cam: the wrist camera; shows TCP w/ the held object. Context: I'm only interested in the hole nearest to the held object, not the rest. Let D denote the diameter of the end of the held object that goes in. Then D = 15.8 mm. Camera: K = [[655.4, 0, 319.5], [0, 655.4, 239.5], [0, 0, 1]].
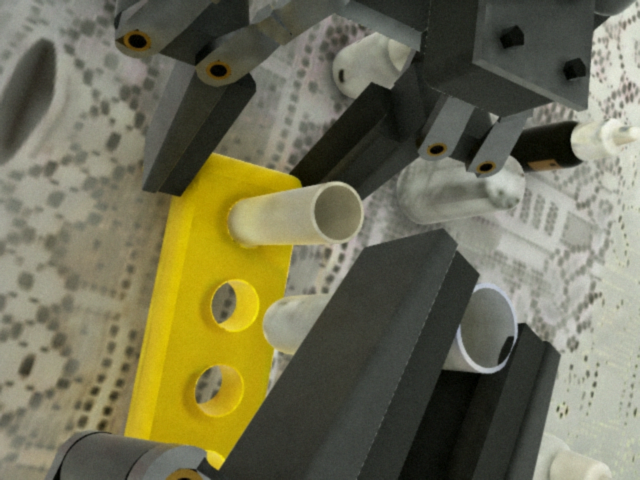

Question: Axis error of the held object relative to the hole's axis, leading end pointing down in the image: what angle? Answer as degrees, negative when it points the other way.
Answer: +6
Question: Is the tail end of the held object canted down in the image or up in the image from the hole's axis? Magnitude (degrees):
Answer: 6° up
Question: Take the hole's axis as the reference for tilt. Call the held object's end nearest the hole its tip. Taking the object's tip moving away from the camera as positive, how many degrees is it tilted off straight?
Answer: -3°
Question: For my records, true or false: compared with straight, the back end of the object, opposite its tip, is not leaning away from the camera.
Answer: False
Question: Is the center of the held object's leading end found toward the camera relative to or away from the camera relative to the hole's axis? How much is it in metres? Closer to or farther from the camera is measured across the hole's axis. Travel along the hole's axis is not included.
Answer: 0.002 m away
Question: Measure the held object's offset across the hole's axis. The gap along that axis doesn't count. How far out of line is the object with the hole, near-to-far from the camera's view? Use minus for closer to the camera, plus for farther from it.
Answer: +2 mm
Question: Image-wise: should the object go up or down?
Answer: Up
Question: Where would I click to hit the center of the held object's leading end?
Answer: [280, 324]
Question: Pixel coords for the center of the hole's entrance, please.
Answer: [235, 305]
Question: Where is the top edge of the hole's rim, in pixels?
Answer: [240, 281]
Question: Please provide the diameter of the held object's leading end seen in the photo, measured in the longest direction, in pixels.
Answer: 47
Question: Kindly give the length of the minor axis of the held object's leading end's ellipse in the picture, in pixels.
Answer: 40
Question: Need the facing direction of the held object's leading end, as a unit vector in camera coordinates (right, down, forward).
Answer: [-0.56, 0.10, 0.82]
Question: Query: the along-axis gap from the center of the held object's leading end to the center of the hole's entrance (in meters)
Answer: 0.030
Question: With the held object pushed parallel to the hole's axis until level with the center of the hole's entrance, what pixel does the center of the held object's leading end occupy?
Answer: [238, 315]
